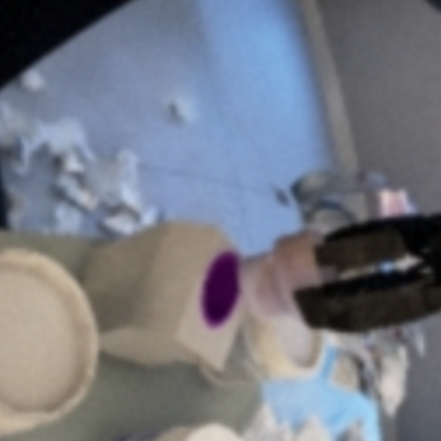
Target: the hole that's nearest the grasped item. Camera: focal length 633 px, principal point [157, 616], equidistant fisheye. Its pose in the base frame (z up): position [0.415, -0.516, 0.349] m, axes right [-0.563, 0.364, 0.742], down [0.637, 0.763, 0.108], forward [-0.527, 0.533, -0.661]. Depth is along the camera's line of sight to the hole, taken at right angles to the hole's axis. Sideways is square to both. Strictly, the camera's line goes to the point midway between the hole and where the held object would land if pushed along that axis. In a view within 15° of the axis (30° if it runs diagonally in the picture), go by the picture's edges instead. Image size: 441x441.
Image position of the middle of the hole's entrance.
[222, 289]

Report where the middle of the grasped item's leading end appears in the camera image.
[249, 290]

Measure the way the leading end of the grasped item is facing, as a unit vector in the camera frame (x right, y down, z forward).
[-0.85, 0.04, 0.52]

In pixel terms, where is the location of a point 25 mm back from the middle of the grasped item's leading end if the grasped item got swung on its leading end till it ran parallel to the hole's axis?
[283, 298]

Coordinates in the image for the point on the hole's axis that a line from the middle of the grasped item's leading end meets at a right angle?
[246, 295]

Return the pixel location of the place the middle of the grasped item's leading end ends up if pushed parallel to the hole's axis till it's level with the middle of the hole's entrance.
[225, 284]

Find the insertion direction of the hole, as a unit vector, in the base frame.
[0.00, -0.42, -0.91]

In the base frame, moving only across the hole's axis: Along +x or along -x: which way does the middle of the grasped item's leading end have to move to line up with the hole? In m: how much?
Hard to tell from this view: probably between 0.0110 m -x and 0.0080 m +x. I'd look again from closer, or from another side.

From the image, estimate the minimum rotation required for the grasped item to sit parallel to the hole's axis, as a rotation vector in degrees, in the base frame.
[-24, 12, -6]

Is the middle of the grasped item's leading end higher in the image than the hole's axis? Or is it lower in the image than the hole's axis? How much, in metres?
Can't tell exactly from this view: somewhere between 0.0060 m higher and 0.0050 m lower. I'd look again from closer, or from another side.

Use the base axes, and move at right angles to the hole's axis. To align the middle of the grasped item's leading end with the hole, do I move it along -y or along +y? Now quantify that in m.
Hard to tell from this view: somewhere between 0.0040 m -y and 0.0090 m +y. I'd look again from closer, or from another side.

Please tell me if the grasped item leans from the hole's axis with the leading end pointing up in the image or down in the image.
Down

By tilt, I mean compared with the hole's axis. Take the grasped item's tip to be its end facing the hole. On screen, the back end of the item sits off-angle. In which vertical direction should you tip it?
Down

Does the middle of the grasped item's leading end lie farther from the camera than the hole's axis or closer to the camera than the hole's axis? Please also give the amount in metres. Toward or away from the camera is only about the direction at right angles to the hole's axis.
Can't tell exactly from this view: probably between 0.0120 m closer and 0.0100 m farther. I'd look again from closer, or from another side.
